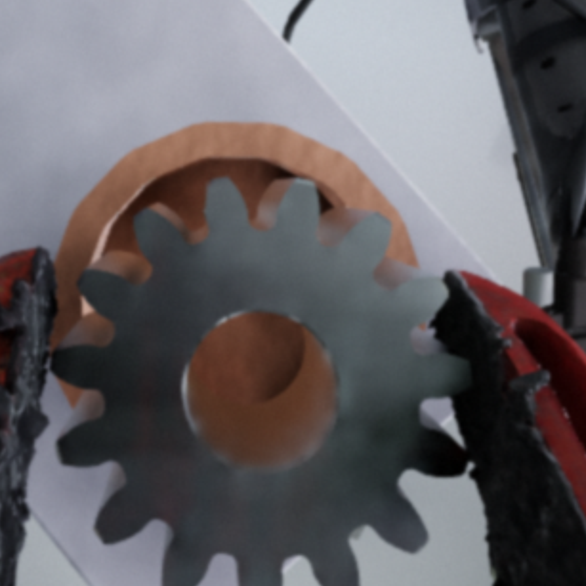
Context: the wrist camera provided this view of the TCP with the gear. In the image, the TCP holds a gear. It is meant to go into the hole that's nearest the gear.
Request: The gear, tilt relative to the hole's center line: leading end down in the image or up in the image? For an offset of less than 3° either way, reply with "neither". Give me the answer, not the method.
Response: neither
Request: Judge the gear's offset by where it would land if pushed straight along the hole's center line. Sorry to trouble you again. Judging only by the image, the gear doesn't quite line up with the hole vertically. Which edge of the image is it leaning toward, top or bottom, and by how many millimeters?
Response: Bottom, 2.3 mm
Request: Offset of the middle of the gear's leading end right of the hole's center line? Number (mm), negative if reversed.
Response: 0.7
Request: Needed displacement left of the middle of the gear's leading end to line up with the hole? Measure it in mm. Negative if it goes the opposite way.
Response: 0.7
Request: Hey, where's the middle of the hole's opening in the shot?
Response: (236, 311)
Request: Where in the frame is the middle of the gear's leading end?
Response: (246, 343)
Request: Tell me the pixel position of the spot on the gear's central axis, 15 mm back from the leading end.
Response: (254, 368)
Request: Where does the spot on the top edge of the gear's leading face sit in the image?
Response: (244, 176)
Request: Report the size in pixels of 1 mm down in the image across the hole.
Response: 7.3
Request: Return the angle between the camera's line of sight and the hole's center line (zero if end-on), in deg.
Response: 10
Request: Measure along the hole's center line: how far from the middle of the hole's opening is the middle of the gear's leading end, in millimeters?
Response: Unclear from nearly end-on: about 4 to 18 mm. A look from the side would settle it.
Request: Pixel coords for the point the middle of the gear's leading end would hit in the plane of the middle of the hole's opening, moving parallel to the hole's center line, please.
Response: (241, 327)
